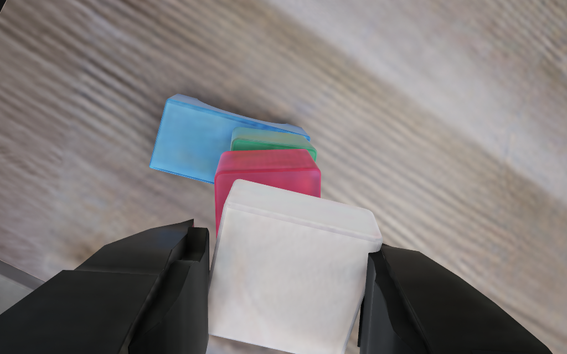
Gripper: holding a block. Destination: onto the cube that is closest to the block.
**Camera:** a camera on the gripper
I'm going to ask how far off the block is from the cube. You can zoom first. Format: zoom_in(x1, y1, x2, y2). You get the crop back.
zoom_in(130, 54, 430, 354)
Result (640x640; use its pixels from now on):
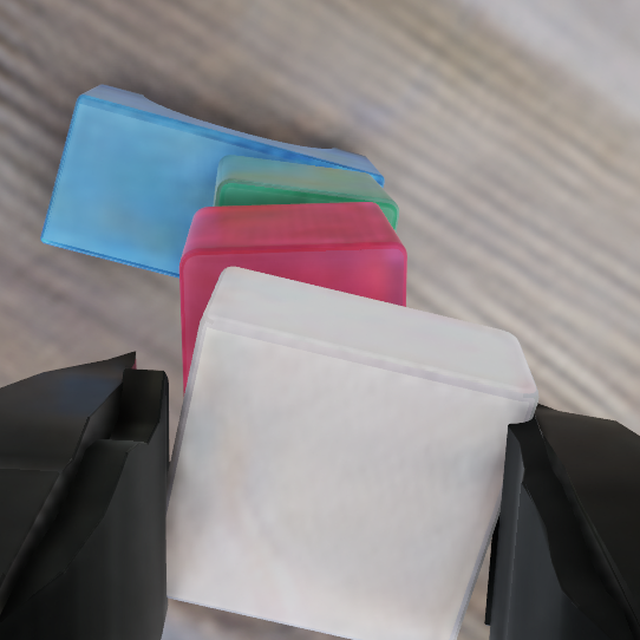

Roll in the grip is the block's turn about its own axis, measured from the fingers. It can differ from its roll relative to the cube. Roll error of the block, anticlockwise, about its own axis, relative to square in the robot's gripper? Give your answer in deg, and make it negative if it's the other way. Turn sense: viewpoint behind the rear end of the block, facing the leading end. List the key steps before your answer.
Across its leading end, its midline runs from (196, 389) to (478, 454)
Square in the fingers, that would run from (193, 412) to (483, 431)
So it's rolled about 10° clockwise
=> -10

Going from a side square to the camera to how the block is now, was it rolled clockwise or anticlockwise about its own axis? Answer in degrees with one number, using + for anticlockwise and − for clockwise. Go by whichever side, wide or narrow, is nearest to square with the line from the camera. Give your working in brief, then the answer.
Across its leading end, its midline runs from (196, 389) to (478, 454)
Square to the camera, that would run from (193, 413) to (483, 431)
So it's rolled about 11° clockwise
=> -11

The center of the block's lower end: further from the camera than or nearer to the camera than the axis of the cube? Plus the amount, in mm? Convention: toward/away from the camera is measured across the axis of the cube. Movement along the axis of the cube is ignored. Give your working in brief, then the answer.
Leading end at (338, 422), cube at (295, 359)
Gap along the axis ≈ 25.7 mm
Pushed straight on, it lands at (318, 343)
Its miss has a component of 10.7 px nearer to the camera
Scale that way ≈ 7.2 px/mm
Offset = 10.7 / 7.2 = 1.5 mm
=> Nearer, 1.5 mm

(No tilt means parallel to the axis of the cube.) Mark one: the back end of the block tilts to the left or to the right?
left

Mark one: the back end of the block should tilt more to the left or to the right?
right

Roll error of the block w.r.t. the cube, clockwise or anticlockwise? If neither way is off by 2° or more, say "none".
Clockwise

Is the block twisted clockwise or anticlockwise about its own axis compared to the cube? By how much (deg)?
Clockwise, 13°

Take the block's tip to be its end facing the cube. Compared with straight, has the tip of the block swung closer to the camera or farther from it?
closer

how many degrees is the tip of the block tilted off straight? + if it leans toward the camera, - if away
+3°

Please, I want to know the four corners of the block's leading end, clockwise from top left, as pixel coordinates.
(224, 260), (518, 330), (441, 568), (171, 506)

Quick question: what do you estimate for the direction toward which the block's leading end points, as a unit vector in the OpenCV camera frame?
[0.04, -0.31, 0.95]
